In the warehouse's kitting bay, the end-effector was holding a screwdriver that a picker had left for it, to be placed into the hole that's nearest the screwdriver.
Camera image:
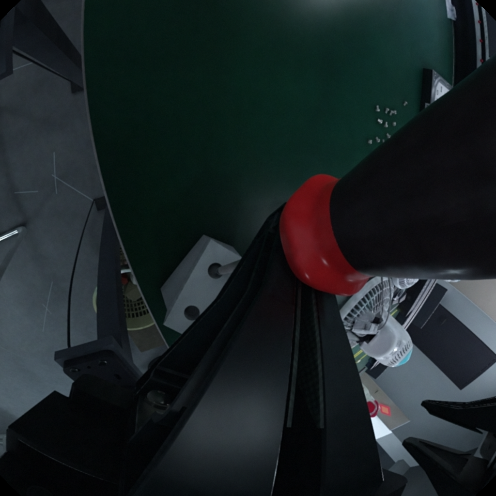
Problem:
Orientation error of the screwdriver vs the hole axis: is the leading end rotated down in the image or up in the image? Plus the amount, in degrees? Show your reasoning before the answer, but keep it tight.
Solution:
Leading end at (216, 272)
50 mm back along its center line: (243, 263)
If it were straight, that would be at (230, 285)
The difference has a component of 21.7 px up in the image
At about 2.21 px/mm, that's 21.7 / 2.21 = 9.8 mm
Its back end leans asin(9.8 / 50) = 11° that way, so its leading end points down in the image
Final answer: 11° down

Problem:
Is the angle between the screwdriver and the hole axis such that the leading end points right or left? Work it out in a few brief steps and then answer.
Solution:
Leading end at (216, 272)
50 mm back along its center line: (243, 263)
If it were straight, that would be at (230, 285)
The difference has a component of 13.6 px right
At about 2.18 px/mm, that's 13.6 / 2.18 = 6.2 mm
Its back end leans asin(6.2 / 50) = 7° that way, so its leading end points left
Final answer: left
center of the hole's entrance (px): (215, 270)
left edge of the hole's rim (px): (207, 270)
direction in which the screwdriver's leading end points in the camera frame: [-0.37, 0.18, 0.91]

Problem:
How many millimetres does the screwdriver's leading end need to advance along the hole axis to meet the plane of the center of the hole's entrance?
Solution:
Can't tell exactly when looking along the axis: roughly 0 to 14 mm. A look from the side would help.
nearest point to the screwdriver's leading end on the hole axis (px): (216, 271)
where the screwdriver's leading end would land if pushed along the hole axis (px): (216, 271)
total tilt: 13°
